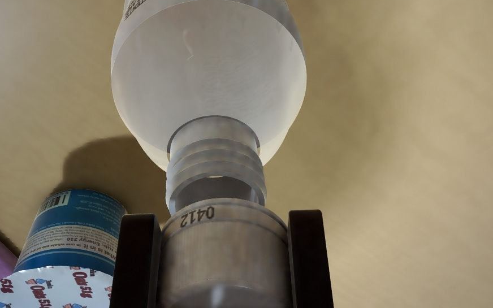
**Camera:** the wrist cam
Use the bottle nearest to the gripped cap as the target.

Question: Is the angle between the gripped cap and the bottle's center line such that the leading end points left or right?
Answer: right
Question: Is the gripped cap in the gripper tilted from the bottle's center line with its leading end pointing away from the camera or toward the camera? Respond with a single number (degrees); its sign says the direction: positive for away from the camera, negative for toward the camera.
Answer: +5
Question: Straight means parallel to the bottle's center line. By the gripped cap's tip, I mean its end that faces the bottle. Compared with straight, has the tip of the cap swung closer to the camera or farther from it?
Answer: farther
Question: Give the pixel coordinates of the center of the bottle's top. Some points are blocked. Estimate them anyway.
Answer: [216, 205]
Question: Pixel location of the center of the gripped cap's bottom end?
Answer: [225, 246]
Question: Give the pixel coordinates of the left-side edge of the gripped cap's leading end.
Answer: [158, 248]
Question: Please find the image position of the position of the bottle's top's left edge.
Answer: [168, 209]
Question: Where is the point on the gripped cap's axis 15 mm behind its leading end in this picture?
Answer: [224, 298]
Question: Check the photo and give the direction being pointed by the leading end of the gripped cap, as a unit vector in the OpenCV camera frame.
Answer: [0.02, -0.57, 0.82]
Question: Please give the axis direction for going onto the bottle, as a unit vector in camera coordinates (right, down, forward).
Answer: [-0.05, -0.64, 0.77]
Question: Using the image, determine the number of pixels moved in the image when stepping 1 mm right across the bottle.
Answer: 3.8
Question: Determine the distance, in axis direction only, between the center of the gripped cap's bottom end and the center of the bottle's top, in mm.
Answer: 13.3 mm
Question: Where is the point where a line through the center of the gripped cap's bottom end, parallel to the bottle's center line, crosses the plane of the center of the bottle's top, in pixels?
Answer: [222, 205]
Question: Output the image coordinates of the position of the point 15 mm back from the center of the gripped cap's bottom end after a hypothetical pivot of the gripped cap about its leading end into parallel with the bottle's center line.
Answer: [229, 301]
